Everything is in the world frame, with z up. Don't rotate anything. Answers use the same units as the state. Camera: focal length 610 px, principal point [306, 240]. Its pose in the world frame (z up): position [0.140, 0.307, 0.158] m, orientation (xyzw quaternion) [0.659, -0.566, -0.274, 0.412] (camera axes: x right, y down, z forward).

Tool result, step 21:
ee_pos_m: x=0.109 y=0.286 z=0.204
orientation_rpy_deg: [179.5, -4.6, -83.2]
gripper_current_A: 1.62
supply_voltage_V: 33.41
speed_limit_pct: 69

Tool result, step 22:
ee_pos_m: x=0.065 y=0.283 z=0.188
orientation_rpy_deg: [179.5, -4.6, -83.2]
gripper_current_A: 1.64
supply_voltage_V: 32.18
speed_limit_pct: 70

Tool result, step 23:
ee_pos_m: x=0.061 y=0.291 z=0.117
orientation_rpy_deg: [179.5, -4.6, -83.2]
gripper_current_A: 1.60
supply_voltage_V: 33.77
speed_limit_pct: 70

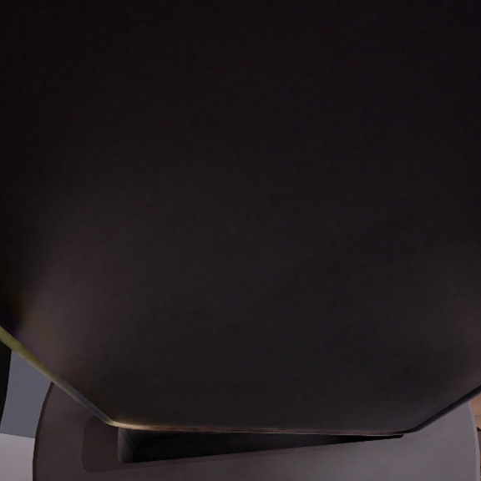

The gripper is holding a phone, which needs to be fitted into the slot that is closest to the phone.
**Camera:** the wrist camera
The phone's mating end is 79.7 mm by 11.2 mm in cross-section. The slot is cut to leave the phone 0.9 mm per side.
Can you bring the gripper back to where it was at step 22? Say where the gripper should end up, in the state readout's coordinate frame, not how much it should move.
x=0.065 y=0.283 z=0.188
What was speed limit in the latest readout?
70%
